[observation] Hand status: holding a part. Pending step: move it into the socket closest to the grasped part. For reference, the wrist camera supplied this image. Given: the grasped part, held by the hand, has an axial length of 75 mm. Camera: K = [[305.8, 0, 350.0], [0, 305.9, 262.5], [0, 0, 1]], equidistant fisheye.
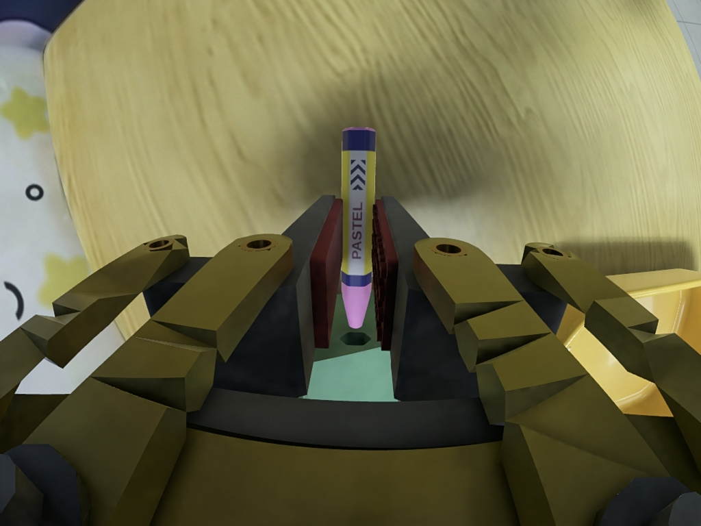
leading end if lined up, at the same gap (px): [355, 329]
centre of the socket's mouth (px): [355, 338]
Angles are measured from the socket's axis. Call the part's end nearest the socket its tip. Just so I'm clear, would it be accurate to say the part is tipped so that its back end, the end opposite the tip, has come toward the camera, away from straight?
Yes
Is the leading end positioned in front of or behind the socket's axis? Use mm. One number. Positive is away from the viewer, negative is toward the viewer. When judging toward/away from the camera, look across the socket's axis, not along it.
3
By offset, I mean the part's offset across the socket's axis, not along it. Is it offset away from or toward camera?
Away
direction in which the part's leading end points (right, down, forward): [-0.01, 0.95, 0.31]
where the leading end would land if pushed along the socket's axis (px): [355, 335]
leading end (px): [355, 326]
